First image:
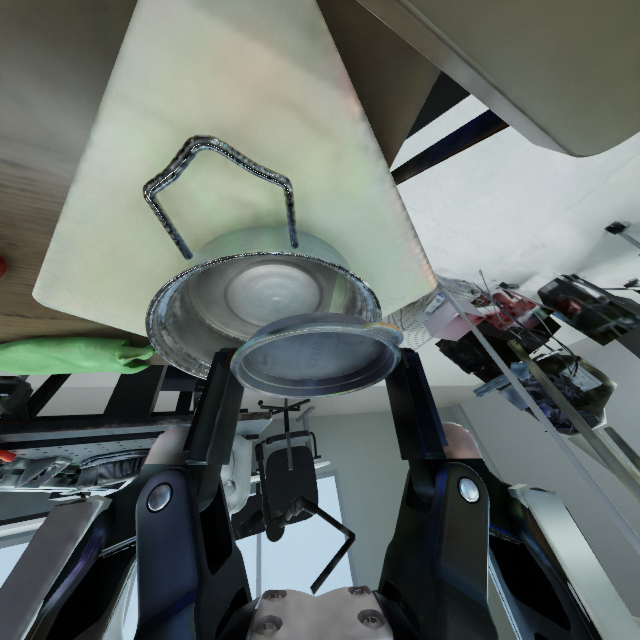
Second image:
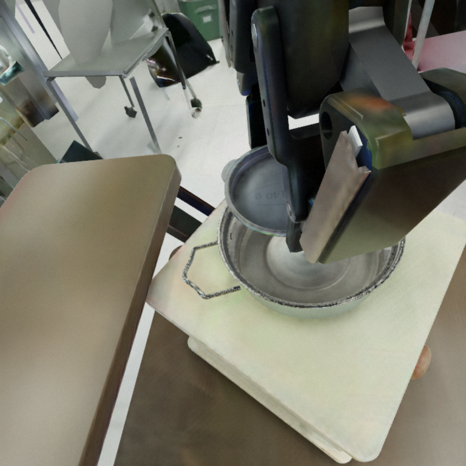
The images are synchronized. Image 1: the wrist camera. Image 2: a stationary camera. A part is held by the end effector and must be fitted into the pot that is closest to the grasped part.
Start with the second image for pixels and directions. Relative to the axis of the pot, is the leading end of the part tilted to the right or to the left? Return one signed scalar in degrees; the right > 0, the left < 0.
-3
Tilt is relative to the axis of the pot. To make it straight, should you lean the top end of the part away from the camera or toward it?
away
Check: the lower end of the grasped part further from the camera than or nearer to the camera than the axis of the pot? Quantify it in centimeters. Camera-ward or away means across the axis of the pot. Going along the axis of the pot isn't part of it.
Further, 1.42 cm
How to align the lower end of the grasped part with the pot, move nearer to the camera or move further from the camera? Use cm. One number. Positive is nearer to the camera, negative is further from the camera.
+1.42
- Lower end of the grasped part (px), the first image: x=316, y=354
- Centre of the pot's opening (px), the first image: x=278, y=344
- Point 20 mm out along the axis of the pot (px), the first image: x=280, y=385
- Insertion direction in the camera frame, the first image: [-0.16, -0.78, 0.61]
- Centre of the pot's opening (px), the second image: x=305, y=223
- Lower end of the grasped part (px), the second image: x=285, y=193
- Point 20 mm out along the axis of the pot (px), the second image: x=304, y=198
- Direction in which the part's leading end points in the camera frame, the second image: [0.14, 0.54, 0.83]
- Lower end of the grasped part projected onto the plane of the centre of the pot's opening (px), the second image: x=286, y=205
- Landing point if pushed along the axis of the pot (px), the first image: x=312, y=334
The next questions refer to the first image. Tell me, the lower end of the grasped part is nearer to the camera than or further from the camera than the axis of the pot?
Nearer
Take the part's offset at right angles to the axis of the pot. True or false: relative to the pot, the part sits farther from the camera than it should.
False
